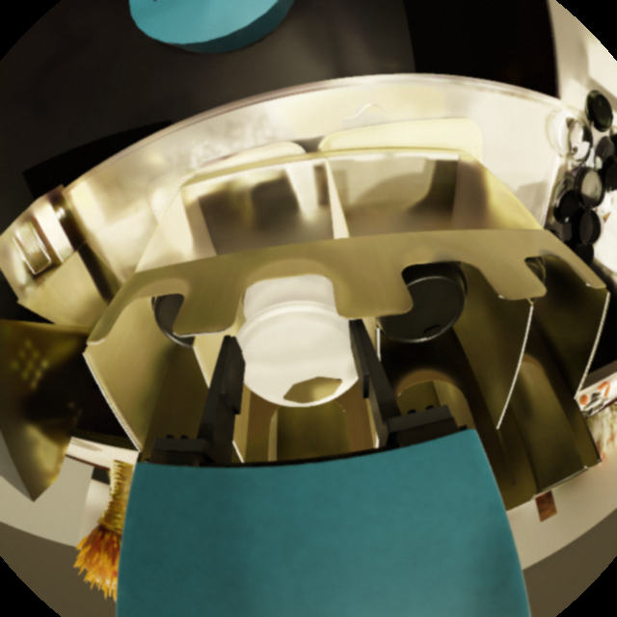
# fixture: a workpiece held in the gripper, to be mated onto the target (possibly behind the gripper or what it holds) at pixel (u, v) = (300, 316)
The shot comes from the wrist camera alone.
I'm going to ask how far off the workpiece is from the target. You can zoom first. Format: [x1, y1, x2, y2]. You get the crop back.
[170, 230, 380, 440]
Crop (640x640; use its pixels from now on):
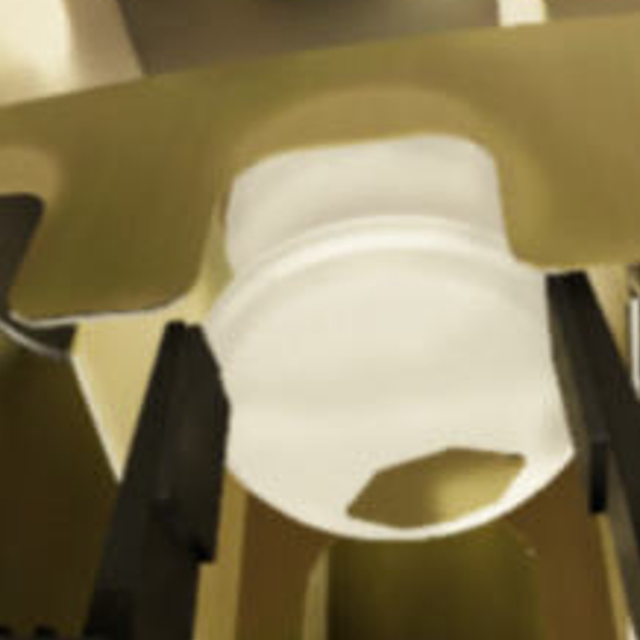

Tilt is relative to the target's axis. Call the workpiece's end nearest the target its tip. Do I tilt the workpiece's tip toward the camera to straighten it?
Yes.

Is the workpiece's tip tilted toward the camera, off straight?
No.

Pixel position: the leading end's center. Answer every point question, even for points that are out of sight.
[397, 392]

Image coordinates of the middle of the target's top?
[399, 263]

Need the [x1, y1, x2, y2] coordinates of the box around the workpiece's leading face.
[195, 214, 596, 520]

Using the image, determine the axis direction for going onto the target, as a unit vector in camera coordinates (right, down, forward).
[-0.02, -0.67, 0.74]

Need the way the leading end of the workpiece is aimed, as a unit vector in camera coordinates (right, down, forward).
[-0.05, -0.52, 0.85]

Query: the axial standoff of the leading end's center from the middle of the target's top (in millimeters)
41.6

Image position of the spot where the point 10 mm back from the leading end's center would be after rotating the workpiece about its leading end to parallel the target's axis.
[397, 428]

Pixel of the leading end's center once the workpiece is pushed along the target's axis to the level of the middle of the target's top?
[398, 262]
